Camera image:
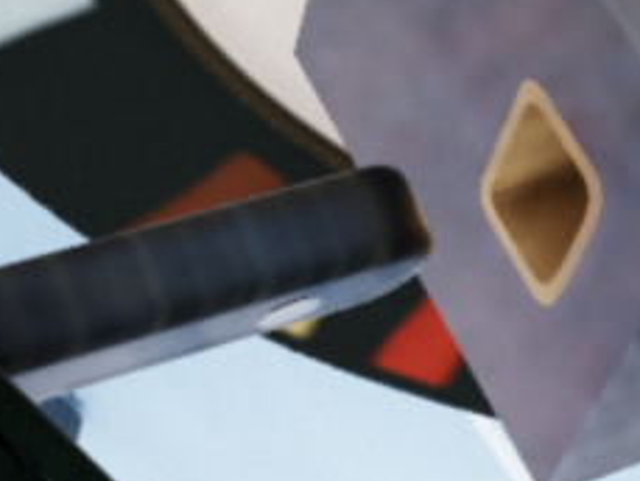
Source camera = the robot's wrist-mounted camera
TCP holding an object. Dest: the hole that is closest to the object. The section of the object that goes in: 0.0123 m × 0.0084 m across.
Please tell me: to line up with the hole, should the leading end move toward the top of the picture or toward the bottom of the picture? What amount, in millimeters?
Down, 1.1 mm
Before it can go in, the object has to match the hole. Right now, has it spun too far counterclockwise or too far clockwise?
clockwise
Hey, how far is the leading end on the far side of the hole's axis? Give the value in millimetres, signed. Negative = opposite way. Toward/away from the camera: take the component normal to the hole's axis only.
4.5
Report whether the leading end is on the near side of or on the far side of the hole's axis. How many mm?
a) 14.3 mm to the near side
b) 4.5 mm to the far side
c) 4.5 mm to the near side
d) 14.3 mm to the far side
b
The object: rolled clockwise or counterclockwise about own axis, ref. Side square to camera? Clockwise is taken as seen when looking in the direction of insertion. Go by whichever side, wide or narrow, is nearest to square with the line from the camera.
Counterclockwise
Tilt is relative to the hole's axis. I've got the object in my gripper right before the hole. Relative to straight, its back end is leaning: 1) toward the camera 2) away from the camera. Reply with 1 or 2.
1
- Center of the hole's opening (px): (538, 196)
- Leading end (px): (410, 222)
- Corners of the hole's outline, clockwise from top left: (530, 92), (596, 196), (546, 296), (486, 197)
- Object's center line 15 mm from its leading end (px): (247, 269)
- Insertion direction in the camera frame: [0.89, -0.27, 0.36]
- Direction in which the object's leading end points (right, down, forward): [0.88, -0.24, 0.41]
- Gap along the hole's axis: 9.4 mm
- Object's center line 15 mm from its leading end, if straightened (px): (244, 273)
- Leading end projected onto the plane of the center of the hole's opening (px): (510, 192)
